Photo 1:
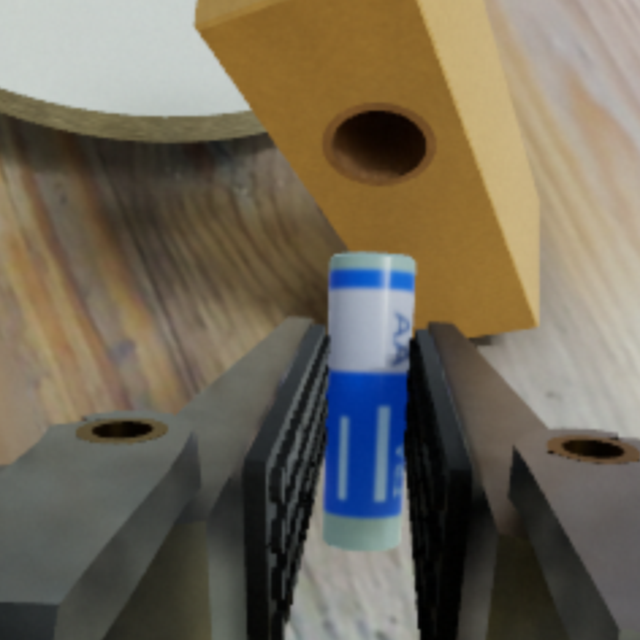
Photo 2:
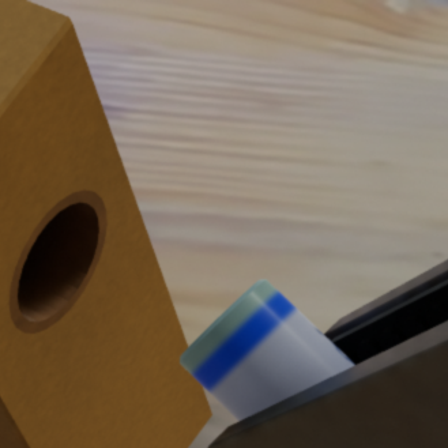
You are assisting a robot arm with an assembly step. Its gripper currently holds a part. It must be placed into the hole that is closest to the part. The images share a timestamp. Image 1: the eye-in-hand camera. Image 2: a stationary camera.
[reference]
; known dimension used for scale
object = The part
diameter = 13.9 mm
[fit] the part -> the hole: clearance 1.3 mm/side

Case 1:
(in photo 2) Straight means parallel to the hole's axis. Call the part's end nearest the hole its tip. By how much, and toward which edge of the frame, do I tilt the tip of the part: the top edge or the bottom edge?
18° toward the bottom edge
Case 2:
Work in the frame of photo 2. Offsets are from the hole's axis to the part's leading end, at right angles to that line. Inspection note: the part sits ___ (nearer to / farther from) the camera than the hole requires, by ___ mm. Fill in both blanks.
Nearer to, 2 mm
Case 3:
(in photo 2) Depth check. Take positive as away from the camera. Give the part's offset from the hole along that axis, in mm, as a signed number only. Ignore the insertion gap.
-2
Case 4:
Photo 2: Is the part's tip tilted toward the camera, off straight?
Yes.
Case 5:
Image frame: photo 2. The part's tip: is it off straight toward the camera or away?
Toward, by 21°.
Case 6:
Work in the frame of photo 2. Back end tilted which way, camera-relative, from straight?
Away from the camera.
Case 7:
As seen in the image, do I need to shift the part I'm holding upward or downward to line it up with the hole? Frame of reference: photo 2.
downward
